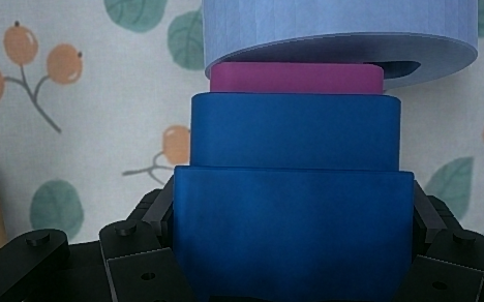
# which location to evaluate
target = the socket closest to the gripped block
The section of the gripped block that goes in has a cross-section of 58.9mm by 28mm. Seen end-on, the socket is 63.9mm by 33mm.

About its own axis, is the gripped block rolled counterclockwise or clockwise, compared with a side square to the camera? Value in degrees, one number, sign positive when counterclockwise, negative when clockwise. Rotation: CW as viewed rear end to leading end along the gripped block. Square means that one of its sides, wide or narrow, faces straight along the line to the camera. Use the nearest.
0
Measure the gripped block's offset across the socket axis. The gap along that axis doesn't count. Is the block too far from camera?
No
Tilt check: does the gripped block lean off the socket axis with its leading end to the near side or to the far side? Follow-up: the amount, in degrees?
4° to the far side
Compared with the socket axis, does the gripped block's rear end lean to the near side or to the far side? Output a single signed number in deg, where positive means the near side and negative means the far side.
4
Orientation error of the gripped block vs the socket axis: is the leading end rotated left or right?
right
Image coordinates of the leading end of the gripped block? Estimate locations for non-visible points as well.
(296, 73)
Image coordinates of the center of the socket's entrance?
(335, 73)
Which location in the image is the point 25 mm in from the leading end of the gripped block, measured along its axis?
(293, 144)
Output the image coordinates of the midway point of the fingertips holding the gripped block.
(291, 206)
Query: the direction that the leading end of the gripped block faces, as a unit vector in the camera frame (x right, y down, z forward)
[0.03, -1.00, 0.00]
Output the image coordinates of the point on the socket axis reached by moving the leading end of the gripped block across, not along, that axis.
(336, 85)
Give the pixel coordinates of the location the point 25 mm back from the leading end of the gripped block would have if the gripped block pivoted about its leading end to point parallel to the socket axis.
(298, 145)
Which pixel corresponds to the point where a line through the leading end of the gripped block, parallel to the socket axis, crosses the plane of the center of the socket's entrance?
(295, 59)
